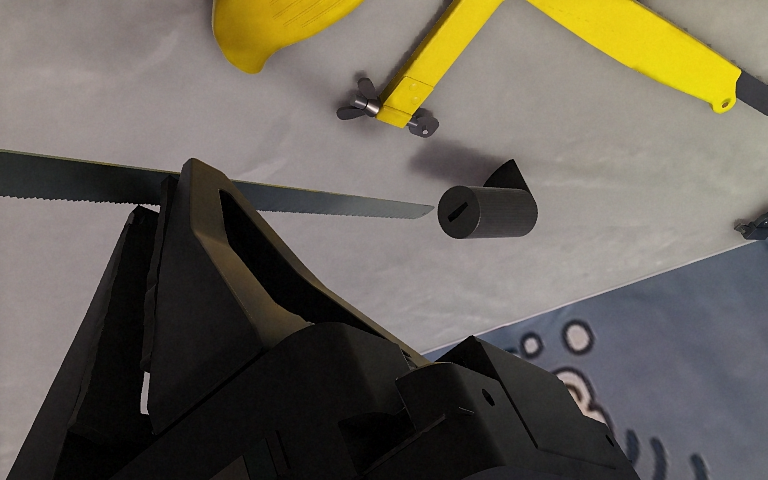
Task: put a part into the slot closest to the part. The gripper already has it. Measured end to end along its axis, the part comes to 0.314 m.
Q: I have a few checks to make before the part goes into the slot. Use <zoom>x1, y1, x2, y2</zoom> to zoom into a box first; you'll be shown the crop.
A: <zoom>360, 140, 520, 300</zoom>
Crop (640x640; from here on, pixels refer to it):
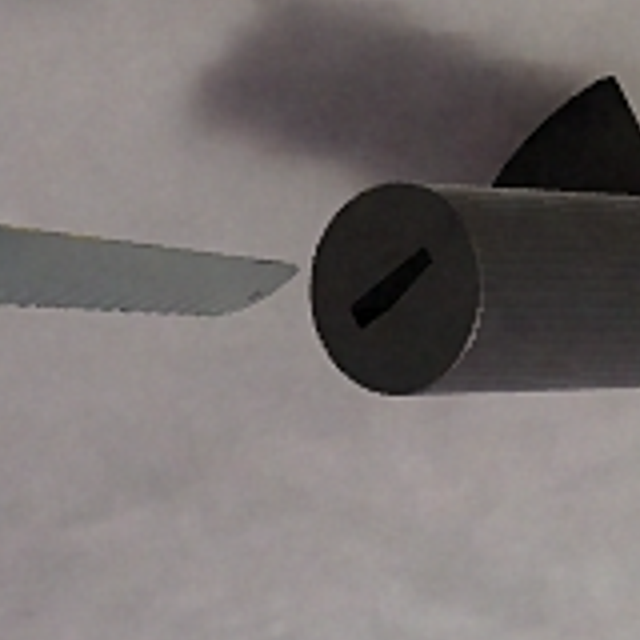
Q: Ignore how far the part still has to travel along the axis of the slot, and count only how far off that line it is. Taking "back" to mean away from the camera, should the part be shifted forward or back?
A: back
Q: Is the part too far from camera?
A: No
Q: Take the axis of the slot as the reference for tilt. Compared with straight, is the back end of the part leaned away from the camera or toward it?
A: Toward the camera
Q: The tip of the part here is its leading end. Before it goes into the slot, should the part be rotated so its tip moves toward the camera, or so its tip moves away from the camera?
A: It should be rotated so its tip moves toward the camera.
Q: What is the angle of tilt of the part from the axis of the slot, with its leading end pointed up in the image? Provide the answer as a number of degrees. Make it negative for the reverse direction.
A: -1
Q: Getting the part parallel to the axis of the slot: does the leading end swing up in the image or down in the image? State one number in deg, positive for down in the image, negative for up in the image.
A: -1
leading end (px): (269, 292)
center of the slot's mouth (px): (392, 289)
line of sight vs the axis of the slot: 37 degrees
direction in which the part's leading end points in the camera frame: [0.35, -0.01, 0.94]
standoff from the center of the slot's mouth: 29 mm
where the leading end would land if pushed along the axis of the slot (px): (410, 293)
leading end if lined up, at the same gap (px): (252, 287)
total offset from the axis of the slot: 3 mm
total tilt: 22 degrees
